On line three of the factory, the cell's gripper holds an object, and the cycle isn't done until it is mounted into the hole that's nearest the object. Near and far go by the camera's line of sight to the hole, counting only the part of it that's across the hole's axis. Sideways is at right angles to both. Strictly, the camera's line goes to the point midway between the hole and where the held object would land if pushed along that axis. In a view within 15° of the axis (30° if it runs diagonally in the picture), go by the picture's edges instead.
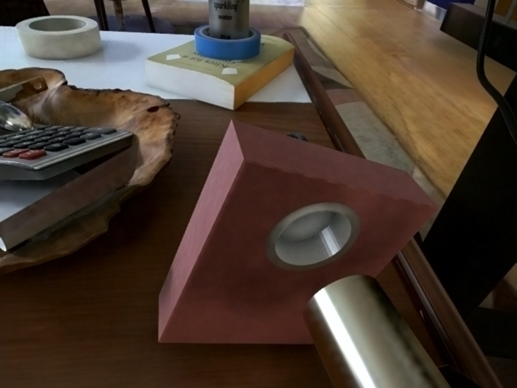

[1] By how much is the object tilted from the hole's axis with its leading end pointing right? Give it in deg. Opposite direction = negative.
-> -5.2
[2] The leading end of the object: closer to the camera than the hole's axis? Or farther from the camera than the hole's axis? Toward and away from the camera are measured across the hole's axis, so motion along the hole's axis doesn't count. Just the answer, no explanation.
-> Farther
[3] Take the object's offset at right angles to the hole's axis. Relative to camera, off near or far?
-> Far
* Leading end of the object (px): [341, 302]
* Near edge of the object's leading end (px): [332, 282]
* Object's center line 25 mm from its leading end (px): [377, 366]
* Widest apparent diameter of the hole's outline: 79 px
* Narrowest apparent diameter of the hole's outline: 49 px
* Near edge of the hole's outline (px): [302, 215]
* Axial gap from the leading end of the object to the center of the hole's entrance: 25 mm
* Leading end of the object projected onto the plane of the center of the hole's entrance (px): [319, 253]
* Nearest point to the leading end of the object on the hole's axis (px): [335, 289]
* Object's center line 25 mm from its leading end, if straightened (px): [370, 369]
